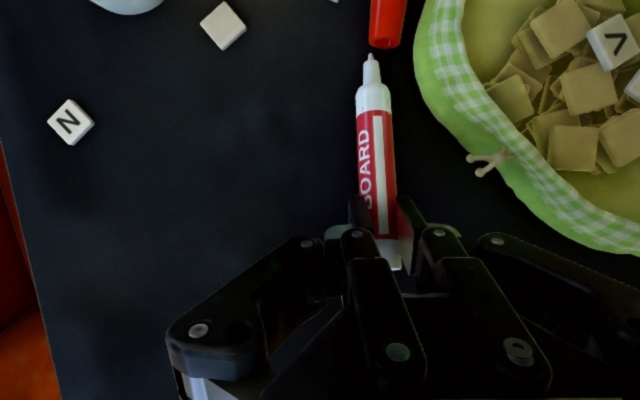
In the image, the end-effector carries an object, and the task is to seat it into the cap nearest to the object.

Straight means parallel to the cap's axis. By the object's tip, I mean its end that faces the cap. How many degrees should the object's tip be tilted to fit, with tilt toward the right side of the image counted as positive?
9°

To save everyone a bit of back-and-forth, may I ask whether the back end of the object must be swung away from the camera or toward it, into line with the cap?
Away

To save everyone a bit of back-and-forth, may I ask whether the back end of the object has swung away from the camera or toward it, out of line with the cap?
Toward

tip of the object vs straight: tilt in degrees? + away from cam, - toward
+16°

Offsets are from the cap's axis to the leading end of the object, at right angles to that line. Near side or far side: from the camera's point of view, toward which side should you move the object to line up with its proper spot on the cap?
Near side

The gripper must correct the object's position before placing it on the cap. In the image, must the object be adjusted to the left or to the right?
To the right
